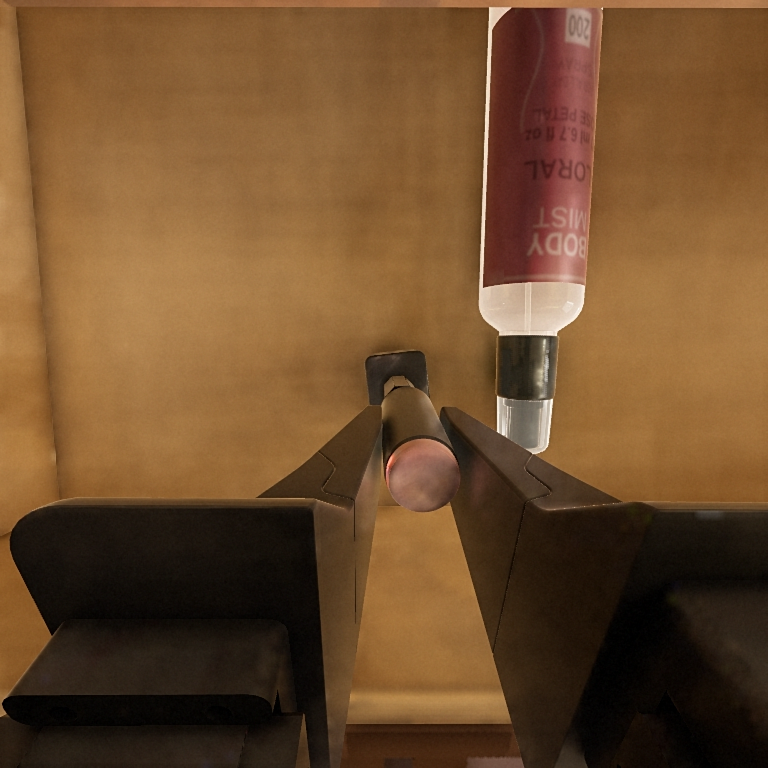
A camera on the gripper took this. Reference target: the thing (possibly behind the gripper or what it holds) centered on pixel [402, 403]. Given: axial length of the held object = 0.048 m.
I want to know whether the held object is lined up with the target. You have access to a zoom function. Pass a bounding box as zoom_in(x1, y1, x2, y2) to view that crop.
zoom_in(350, 360, 460, 470)
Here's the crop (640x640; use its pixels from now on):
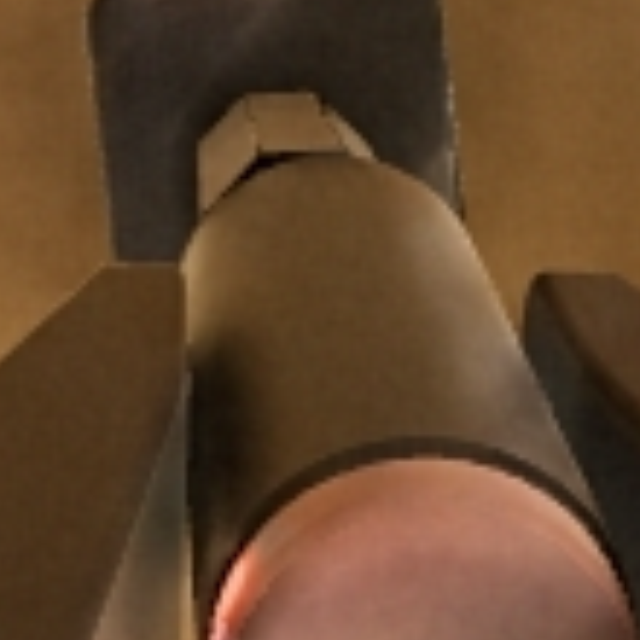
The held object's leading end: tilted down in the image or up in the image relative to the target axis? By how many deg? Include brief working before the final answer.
Leading end at (329, 305)
30 mm back along its center line: (383, 515)
If it were straight, that would be at (372, 431)
The difference has a component of 85.1 px down in the image
At about 23.21 px/mm, that's 85.1 / 23.21 = 3.7 mm
Its tail end leans asin(3.7 / 30) = 7° that way, so its leading end points up in the image
Answer: up, 7°
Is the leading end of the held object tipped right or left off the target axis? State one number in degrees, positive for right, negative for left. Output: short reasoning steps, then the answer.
Leading end at (329, 305)
30 mm back along its center line: (383, 515)
If it were straight, that would be at (372, 431)
The difference has a component of 12.2 px right
At about 23.7 px/mm, that's 12.2 / 23.7 = 0.5 mm
Its tail end leans asin(0.5 / 30) = 1° that way, so its leading end points left
Answer: -1
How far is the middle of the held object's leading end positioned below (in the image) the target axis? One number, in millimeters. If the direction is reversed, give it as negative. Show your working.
Leading end at (329, 305), target at (307, 255)
Gap along the axis ≈ 4.8 mm
Pushed straight on, it lands at (324, 291)
Its miss has a component of 35.7 px down in the image
Scale that way ≈ 17.24 px/mm
Offset = 35.7 / 17.24 = 2.1 mm
Answer: 2.1
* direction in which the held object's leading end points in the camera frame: [-0.02, -0.22, 0.97]
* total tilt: 7°
